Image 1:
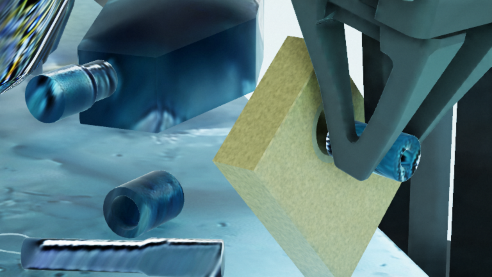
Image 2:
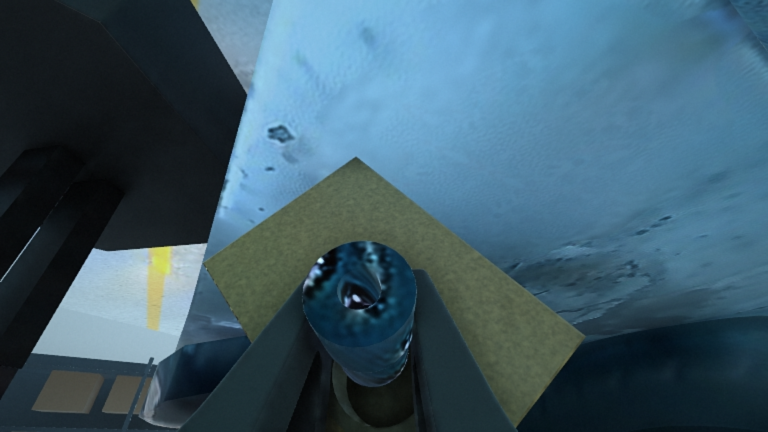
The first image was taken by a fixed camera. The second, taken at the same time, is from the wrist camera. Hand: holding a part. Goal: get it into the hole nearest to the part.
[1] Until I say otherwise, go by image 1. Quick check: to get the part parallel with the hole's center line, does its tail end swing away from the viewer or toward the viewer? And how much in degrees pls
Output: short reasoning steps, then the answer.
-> If it were straight, the part would be seen about 56° from end-on
It's seen about 54° from end-on
Its tail end leans 56 - 54 = 2° toward the viewer, so its leading end points away from the viewer
Answer: Away, 2 deg

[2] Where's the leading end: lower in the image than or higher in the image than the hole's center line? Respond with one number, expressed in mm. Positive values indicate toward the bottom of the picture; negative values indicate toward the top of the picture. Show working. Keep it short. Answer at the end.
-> Leading end at (339, 137), hole at (333, 126)
Gap along the axis ≈ 1.4 mm
Pushed straight in, it lands at (336, 136)
Its miss has a component of 9.1 px toward the bottom of the picture
Scale that way ≈ 2.59 px/mm
Offset = 9.1 / 2.59 = 3.5 mm
Answer: +3.5

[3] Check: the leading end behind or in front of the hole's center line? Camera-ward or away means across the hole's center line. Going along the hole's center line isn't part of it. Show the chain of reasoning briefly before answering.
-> Leading end at (339, 137), hole at (333, 126)
Gap along the axis ≈ 1.4 mm
Pushed straight in, it lands at (336, 136)
Its miss has a component of 4.1 px away from the viewer
Scale that way ≈ 1.48 px/mm
Offset = 4.1 / 1.48 = 2.8 mm
Answer: Behind

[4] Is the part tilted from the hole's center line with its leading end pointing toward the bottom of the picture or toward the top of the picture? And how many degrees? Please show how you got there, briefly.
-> Leading end at (339, 137)
30 mm back along its center line: (401, 157)
If it were straight, that would be at (404, 151)
The difference has a component of 6.3 px toward the bottom of the picture
At about 2.69 px/mm, that's 6.3 / 2.69 = 2.3 mm
Its tail end leans asin(2.3 / 30) = 4° that way, so its leading end points toward the top of the picture
Answer: Up, 4 deg
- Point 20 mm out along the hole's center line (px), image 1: (376, 135)
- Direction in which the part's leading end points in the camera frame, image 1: [-0.73, -0.25, 0.64]
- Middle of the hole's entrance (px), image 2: (380, 369)
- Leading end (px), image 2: (373, 348)
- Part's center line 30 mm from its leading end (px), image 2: (360, 294)
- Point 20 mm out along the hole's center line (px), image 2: (368, 349)
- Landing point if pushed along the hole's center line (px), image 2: (374, 350)

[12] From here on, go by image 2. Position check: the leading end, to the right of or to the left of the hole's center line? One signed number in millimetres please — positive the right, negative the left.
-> -1.5

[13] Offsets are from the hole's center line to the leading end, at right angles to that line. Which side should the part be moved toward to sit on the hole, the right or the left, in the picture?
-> right
